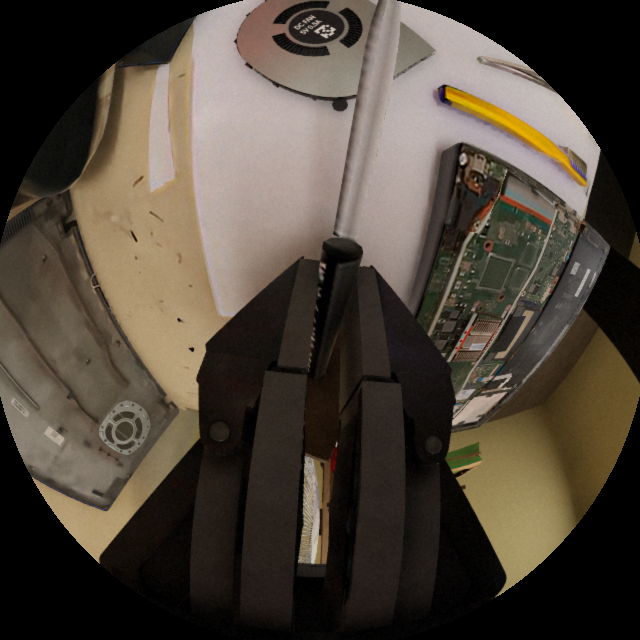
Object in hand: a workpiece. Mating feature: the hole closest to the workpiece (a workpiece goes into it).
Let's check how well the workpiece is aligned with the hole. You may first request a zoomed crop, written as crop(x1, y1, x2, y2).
crop(250, 300, 350, 400)
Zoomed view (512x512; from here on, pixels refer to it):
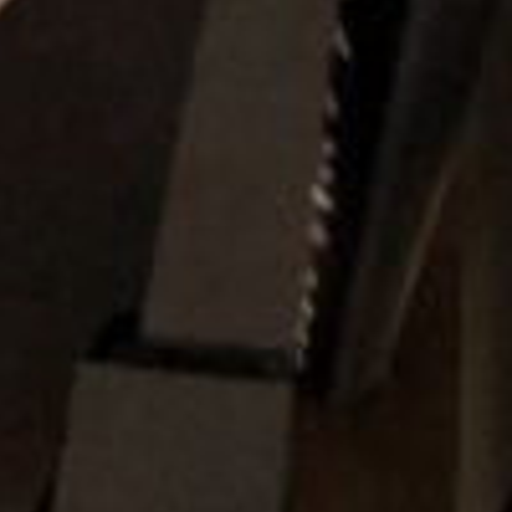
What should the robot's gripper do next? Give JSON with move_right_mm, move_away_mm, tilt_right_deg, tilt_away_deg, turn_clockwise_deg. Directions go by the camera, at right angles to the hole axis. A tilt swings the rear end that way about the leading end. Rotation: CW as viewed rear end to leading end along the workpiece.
{"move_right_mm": 0.3, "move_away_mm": 0.4, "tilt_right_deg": -1, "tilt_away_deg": -2, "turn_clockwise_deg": 0}
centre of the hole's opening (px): (337, 354)
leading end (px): (334, 354)
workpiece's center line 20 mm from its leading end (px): (357, 248)
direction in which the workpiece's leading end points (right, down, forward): [-0.11, 0.62, 0.78]
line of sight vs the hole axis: 25 degrees
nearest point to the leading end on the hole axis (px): (337, 351)
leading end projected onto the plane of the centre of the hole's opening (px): (333, 357)
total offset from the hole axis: 0.5 mm
